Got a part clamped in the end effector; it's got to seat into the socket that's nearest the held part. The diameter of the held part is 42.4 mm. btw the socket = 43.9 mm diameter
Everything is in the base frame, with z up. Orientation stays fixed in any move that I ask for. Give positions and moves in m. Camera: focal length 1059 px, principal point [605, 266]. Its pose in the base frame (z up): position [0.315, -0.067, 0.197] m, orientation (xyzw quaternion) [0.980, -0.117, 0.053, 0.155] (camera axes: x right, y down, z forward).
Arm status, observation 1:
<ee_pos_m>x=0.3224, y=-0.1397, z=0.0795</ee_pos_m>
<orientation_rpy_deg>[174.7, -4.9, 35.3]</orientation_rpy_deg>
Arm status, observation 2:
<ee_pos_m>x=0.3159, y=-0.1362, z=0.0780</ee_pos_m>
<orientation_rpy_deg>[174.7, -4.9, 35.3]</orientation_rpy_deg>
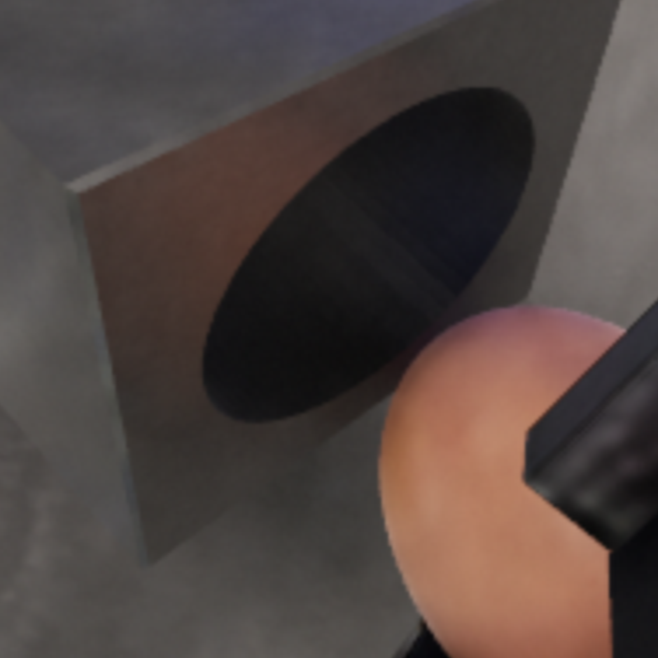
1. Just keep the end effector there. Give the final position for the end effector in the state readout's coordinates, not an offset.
x=0.3159, y=-0.1362, z=0.0780
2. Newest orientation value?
[174.7, -4.9, 35.3]
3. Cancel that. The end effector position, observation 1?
x=0.3224, y=-0.1397, z=0.0795
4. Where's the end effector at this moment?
x=0.3159, y=-0.1362, z=0.0780
